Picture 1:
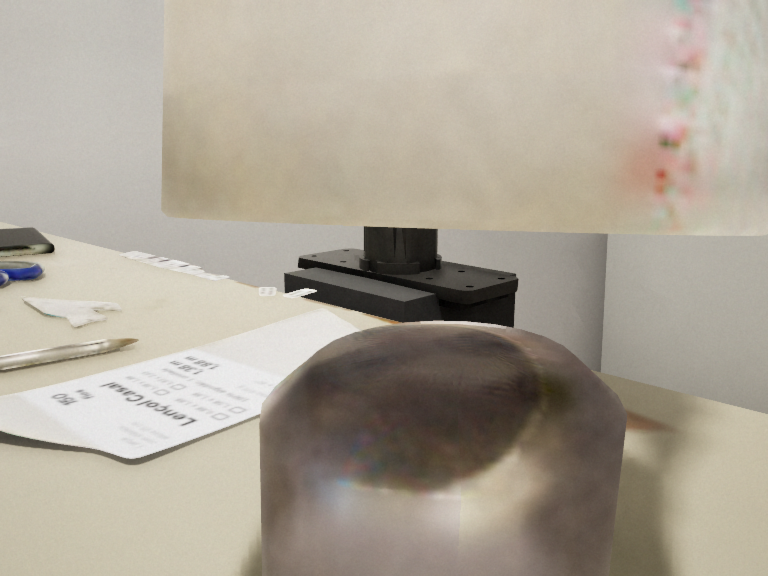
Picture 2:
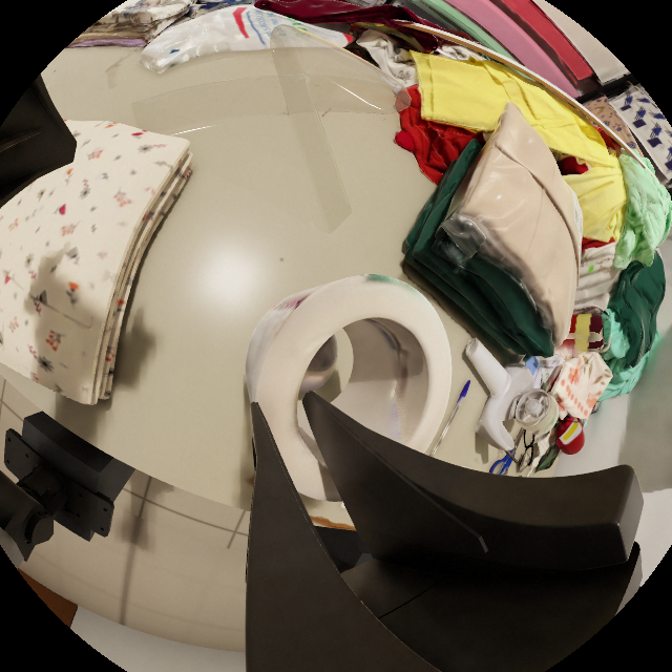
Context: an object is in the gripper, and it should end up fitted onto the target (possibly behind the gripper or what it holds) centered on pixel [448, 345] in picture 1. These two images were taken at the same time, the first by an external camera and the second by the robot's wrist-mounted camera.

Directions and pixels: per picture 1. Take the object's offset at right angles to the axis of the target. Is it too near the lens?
No

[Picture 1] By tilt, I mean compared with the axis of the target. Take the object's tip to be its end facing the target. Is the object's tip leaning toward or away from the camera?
It's leaning toward the camera.

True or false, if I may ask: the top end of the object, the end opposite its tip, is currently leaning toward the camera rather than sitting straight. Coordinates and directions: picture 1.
False

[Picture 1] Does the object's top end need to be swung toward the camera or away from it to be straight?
The top end needs to be swung toward the camera.

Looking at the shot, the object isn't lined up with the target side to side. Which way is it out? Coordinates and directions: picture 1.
Right

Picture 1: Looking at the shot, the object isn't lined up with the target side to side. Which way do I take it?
Left
